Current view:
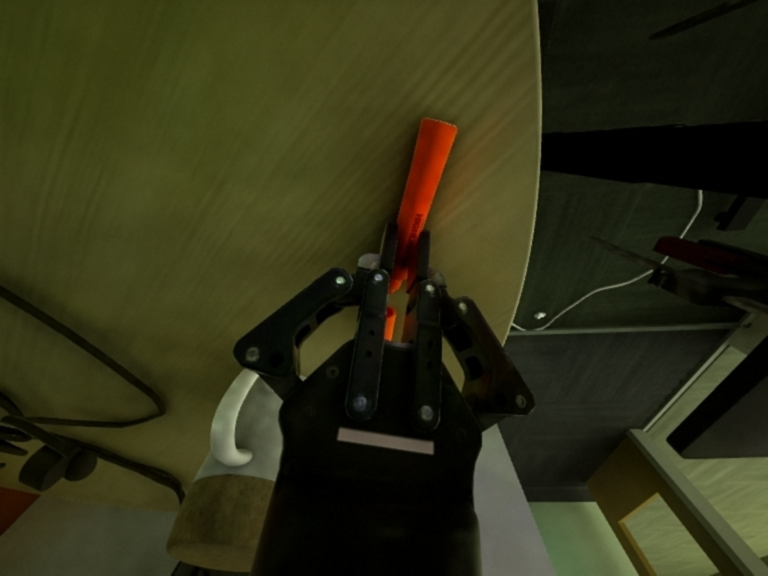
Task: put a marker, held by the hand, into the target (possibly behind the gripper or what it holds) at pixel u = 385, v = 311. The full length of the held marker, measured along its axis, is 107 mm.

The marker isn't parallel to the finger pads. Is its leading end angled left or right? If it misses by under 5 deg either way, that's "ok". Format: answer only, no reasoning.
ok

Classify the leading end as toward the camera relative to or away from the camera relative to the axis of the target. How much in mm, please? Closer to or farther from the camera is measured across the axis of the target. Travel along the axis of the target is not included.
away, 1.5 mm

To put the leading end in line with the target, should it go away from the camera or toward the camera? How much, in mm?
toward, 1.5 mm

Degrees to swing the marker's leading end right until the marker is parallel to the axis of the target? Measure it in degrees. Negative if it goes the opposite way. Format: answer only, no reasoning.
+6.7

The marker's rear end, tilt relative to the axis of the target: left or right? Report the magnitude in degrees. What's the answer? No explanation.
right, 6.7 deg

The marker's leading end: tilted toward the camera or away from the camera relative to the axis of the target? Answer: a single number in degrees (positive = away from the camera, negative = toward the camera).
+1.1
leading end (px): x=388, y=295
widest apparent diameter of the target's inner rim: 16 px
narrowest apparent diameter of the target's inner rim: 10 px
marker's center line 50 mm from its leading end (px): x=407, y=230

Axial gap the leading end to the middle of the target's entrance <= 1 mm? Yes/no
no
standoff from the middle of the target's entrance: 14.5 mm
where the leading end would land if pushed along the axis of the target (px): x=386, y=310
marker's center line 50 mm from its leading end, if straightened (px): x=398, y=228
